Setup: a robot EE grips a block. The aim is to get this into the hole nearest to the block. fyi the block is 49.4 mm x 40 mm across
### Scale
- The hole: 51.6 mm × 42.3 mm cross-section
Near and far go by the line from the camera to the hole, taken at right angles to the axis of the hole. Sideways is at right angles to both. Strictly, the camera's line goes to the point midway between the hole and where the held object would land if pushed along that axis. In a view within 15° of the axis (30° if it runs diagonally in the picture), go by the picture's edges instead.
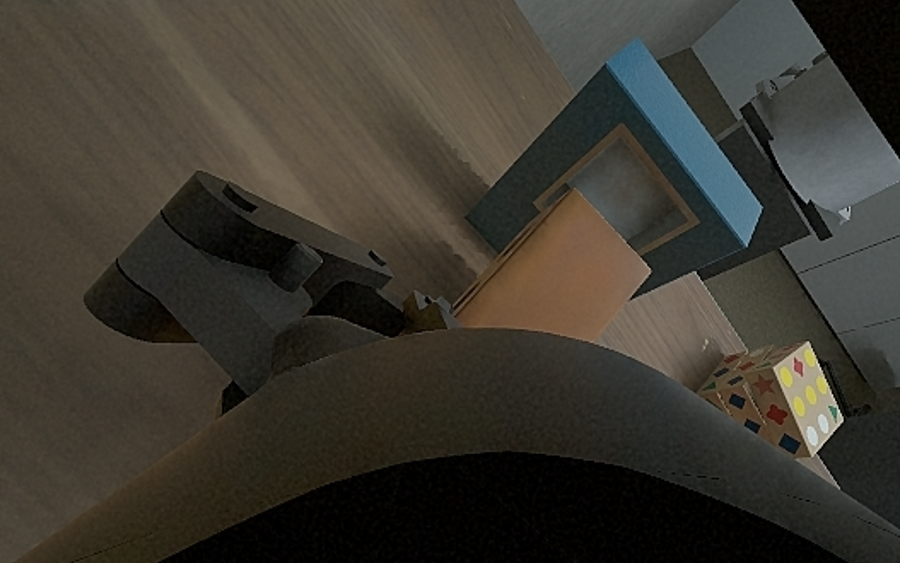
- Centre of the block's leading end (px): (586,242)
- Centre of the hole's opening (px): (609,211)
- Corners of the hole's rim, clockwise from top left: (540,203), (620,133), (689,221), (600,271)
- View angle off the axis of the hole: 38°
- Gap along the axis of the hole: 24 mm
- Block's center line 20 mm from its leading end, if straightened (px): (562,272)
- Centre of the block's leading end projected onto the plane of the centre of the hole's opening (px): (610,211)

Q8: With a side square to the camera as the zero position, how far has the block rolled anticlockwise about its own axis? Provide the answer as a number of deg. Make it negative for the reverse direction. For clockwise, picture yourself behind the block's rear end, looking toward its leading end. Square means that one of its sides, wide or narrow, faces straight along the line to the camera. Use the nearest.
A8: -10

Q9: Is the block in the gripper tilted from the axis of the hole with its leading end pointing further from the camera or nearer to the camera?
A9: Nearer

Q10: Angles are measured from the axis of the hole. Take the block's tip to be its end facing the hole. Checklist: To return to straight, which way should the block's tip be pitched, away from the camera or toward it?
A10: The tip should be pitched 24° away from the camera.

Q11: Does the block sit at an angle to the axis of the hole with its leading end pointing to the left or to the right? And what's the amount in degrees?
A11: 3° right

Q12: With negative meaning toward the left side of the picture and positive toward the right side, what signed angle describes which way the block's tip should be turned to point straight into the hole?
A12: -3°
